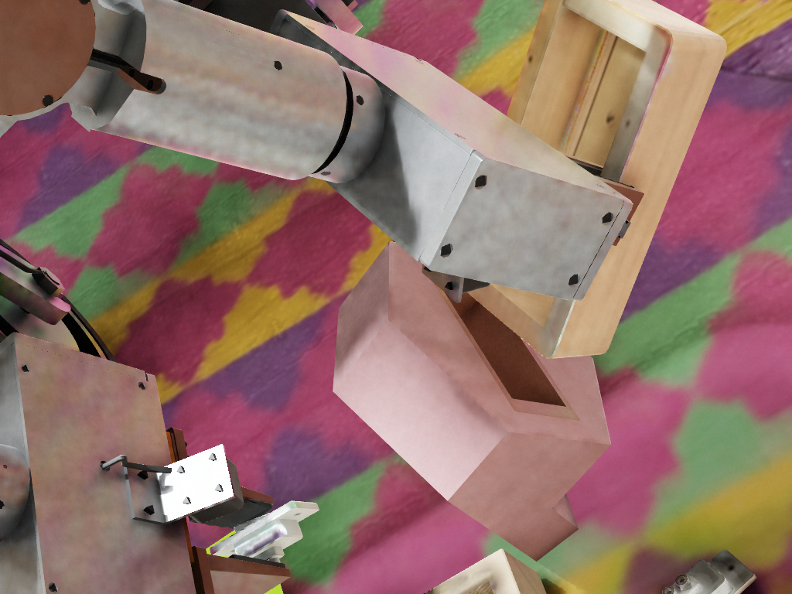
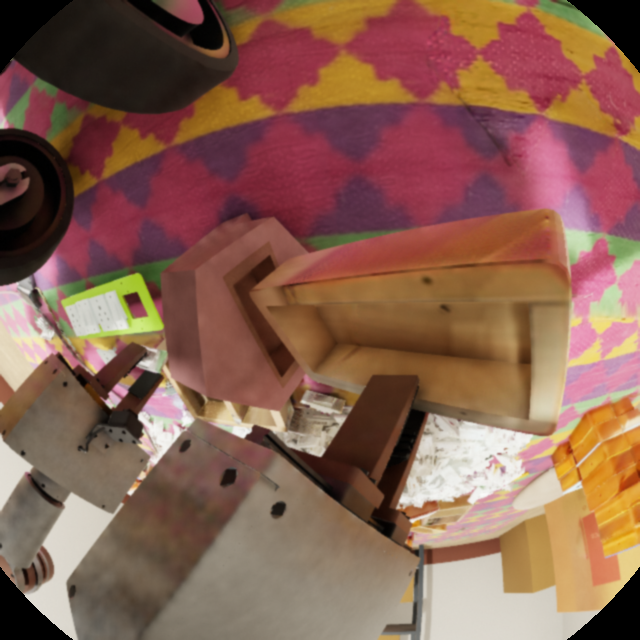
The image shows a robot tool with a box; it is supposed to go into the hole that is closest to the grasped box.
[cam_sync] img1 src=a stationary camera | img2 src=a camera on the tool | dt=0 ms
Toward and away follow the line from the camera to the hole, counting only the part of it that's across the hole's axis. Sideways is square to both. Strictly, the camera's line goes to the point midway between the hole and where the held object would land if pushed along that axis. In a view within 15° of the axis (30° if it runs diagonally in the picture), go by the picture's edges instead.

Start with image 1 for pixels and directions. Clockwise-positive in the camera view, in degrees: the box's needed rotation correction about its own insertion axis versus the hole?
2.3°
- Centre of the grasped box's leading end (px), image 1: x=525, y=318
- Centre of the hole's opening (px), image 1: x=498, y=339
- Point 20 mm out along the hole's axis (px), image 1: x=522, y=311
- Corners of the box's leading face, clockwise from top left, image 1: x=452, y=281, x=505, y=279, x=601, y=356, x=547, y=361
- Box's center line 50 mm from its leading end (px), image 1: x=558, y=228
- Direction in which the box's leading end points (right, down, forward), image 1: [-0.28, 0.87, 0.41]
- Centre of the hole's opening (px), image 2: x=275, y=319
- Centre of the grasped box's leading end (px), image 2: x=297, y=322
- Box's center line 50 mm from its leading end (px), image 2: x=348, y=325
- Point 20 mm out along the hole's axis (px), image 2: x=296, y=322
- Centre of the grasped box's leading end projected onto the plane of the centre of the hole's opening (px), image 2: x=278, y=320
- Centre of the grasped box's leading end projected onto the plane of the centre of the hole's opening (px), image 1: x=503, y=343
